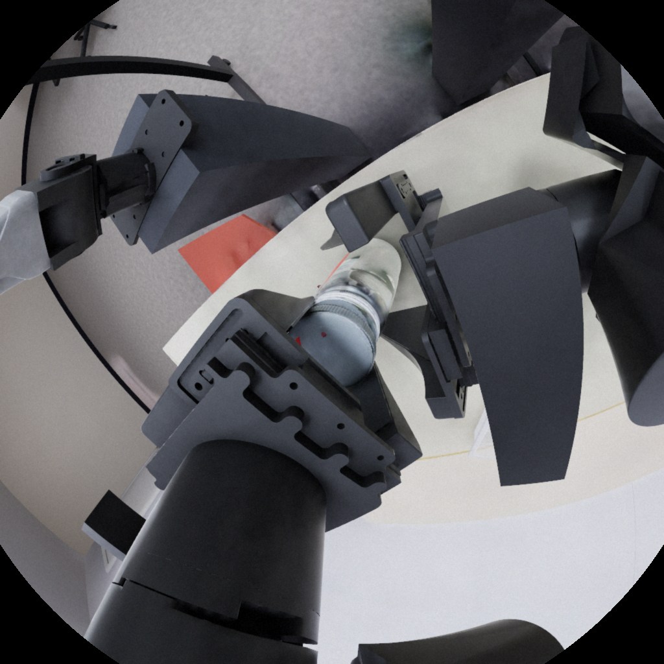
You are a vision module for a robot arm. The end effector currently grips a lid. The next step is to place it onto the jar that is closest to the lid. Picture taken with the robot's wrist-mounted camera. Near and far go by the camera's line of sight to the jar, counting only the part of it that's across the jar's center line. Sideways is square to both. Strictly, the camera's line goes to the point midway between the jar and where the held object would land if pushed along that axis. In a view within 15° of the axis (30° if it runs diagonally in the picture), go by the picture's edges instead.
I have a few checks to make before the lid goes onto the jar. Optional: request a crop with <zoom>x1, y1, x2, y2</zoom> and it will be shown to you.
<zoom>250, 260, 390, 400</zoom>
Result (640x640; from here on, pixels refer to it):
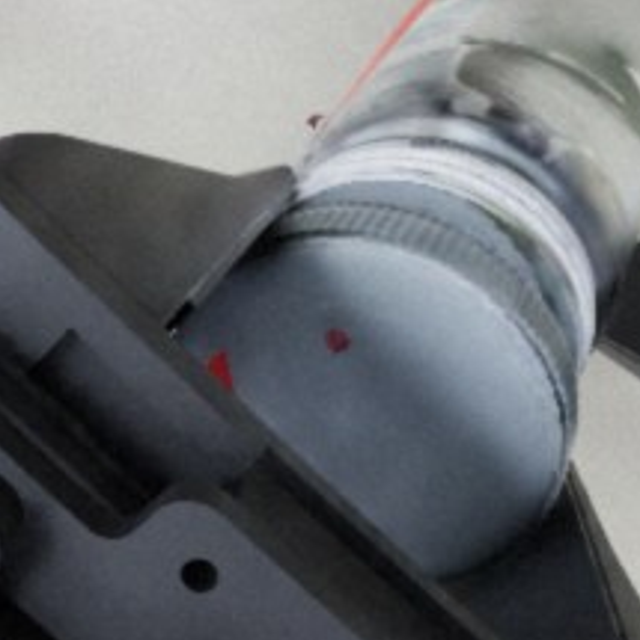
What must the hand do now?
Swing the lid's tail end 10 deg further from the camera, pivoting on its leading end. Shift the lid 6 mm nearer to the camera. Then guide it straight on.
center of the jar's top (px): (411, 325)
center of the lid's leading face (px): (378, 386)
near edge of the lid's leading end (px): (463, 224)
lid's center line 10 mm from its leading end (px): (357, 426)
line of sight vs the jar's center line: 40 deg
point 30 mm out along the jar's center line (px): (332, 477)
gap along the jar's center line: 7 mm
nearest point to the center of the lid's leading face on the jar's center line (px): (395, 355)
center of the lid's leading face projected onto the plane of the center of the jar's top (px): (394, 356)
